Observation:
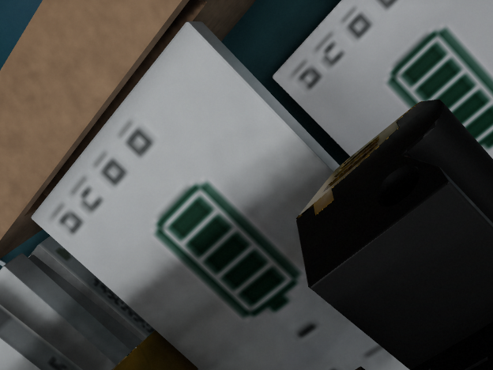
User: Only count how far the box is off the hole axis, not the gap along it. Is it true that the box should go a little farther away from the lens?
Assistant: No

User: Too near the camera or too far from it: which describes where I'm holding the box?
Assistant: Too far from it.

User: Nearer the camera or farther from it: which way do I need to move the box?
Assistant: Nearer the camera.

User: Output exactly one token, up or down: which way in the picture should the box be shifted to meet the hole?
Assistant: up

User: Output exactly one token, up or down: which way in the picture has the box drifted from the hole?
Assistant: down

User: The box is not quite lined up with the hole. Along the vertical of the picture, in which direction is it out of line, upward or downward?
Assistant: Downward
